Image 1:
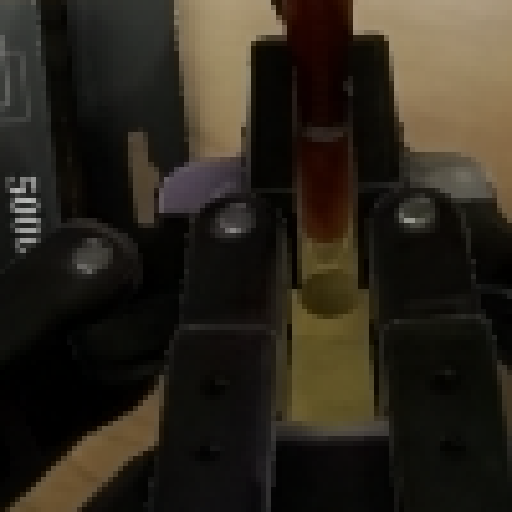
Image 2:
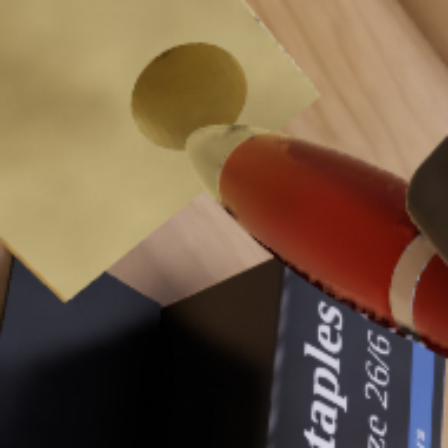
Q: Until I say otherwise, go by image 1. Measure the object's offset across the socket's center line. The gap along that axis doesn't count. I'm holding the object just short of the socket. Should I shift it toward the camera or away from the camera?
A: I should shift it toward the camera.

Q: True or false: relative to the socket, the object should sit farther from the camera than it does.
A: False

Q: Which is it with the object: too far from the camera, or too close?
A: Too far from the camera, 2 mm.

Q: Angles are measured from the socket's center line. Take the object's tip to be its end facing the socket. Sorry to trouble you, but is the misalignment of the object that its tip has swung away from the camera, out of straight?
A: Yes

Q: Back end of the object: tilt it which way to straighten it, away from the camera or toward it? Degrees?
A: Away from the camera, 13.6°
